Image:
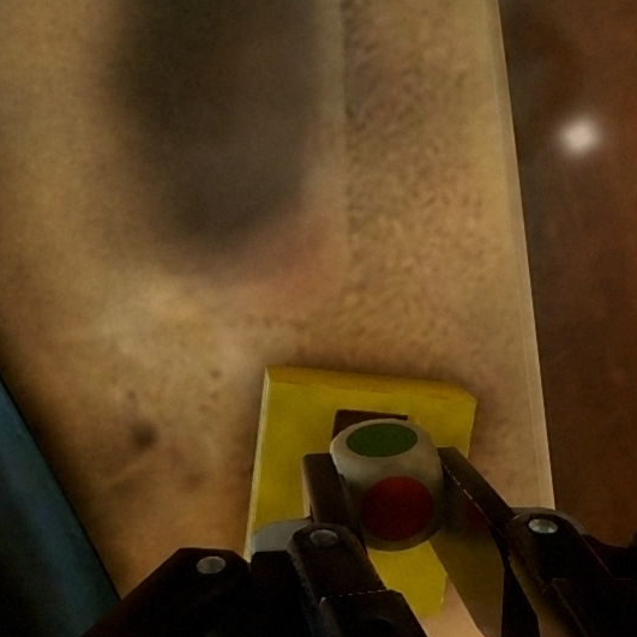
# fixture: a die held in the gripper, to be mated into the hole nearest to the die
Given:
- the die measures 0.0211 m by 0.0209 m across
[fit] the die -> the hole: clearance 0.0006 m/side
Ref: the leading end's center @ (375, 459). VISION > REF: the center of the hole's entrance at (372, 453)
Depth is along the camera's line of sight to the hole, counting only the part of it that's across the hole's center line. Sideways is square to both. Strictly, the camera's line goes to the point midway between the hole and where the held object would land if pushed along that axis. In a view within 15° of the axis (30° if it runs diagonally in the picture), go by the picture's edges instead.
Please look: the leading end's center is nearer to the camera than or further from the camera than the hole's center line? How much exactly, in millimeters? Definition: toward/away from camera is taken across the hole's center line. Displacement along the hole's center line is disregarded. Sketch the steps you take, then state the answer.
Leading end at (375, 459), hole at (372, 453)
Gap along the axis ≈ 22.6 mm
Pushed straight in, it lands at (359, 429)
Its miss has a component of 27.7 px nearer to the camera
Scale that way ≈ 3.69 px/mm
Offset = 27.7 / 3.69 = 7.5 mm
Final answer: 7.5 mm nearer
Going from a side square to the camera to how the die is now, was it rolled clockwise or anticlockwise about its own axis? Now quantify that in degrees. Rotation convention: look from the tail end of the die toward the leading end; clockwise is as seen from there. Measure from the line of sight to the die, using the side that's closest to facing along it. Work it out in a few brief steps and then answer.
Across its leading end, its midline runs from (330, 466) to (420, 452)
Square to the camera, that would run from (333, 475) to (418, 442)
So it's rolled about 15° clockwise
Final answer: 15° clockwise
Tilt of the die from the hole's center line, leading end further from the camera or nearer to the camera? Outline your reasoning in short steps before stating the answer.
Leading end at (375, 459)
20 mm back along its center line: (394, 505)
If it were straight, that would be at (394, 493)
The difference has a component of 11.6 px further from the camera
At about 4.62 px/mm, that's 11.6 / 4.62 = 2.5 mm
Its tail end leans asin(2.5 / 20) = 7° that way, so its leading end points nearer to the camera
Final answer: Nearer
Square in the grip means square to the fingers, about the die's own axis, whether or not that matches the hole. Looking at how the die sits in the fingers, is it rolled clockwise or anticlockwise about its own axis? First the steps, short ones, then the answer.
Across its leading end, its midline runs from (330, 466) to (420, 452)
Square in the fingers, that would run from (330, 461) to (420, 457)
So it's rolled about 6° anticlockwise
Final answer: Anticlockwise
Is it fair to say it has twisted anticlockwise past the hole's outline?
Yes
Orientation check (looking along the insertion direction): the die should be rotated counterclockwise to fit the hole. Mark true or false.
False
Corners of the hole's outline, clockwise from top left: (335, 408), (421, 416), (408, 498), (324, 490)
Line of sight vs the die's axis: 30°
